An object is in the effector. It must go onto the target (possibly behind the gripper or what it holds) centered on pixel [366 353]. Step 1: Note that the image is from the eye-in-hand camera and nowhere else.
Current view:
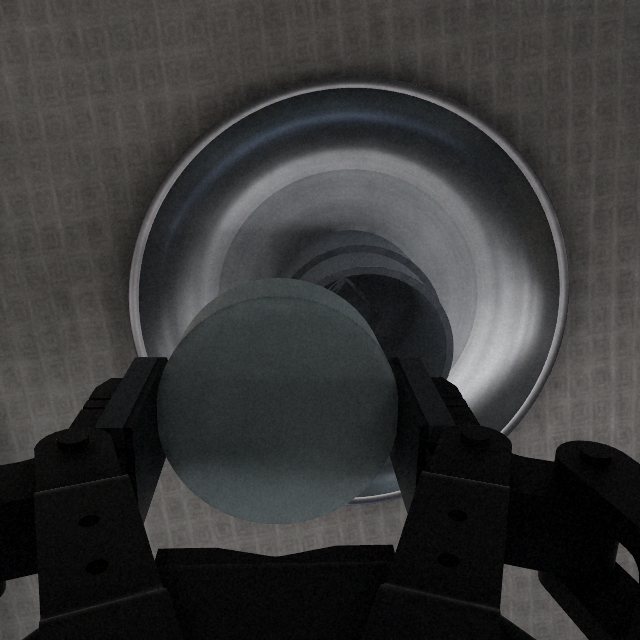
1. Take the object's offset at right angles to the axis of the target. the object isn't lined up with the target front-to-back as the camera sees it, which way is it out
back, away from the camera
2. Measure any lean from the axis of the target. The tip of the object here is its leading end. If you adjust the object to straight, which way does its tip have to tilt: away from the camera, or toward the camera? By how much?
Toward the camera, 2 degrees
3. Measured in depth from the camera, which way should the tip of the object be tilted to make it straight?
Toward the camera
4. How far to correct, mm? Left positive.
-23 mm
